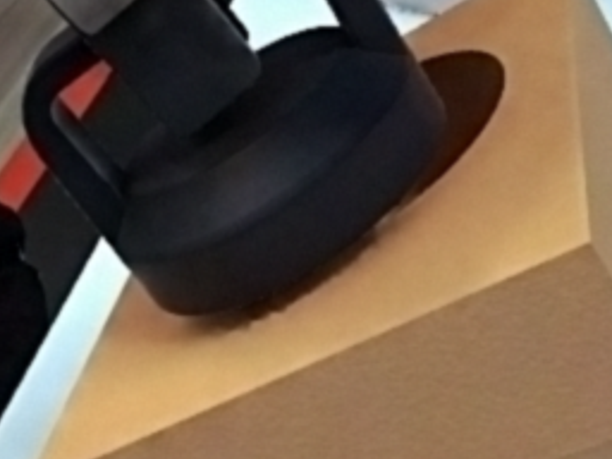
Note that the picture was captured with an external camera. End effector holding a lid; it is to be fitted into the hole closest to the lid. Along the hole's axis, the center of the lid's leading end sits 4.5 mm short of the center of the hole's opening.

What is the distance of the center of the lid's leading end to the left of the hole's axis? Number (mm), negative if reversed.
16.1
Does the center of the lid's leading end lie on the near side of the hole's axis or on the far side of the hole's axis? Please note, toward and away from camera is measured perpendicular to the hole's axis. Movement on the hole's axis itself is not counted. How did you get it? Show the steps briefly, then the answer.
Leading end at [293, 196], hole at [355, 157]
Gap along the axis ≈ 4.5 mm
Pushed straight in, it lands at [305, 211]
Its miss has a component of 12.5 px to the near side
Scale that way ≈ 1.61 px/mm
Offset = 12.5 / 1.61 = 7.8 mm
Answer: near side
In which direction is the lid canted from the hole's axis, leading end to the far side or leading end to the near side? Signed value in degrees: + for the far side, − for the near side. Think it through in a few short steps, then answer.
If it were straight, the lid would be seen about 70° from end-on
It's seen about 68° from end-on
Its rear end leans 70 - 68 = 2° to the near side, so its leading end points to the far side
Answer: 2
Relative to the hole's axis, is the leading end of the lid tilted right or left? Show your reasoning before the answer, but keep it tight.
Leading end at [293, 196]
20 mm back along its center line: [241, 122]
If it were straight, that would be at [238, 124]
The difference has a component of 3.7 px right
At about 4.79 px/mm, that's 3.7 / 4.79 = 0.8 mm
Its rear end leans asin(0.8 / 20) = 2° that way, so its leading end points left
Answer: left
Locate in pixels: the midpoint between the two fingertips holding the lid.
[221, 81]
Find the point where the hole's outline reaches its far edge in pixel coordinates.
[320, 118]
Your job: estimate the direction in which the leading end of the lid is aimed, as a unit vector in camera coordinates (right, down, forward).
[0.51, 0.70, 0.49]
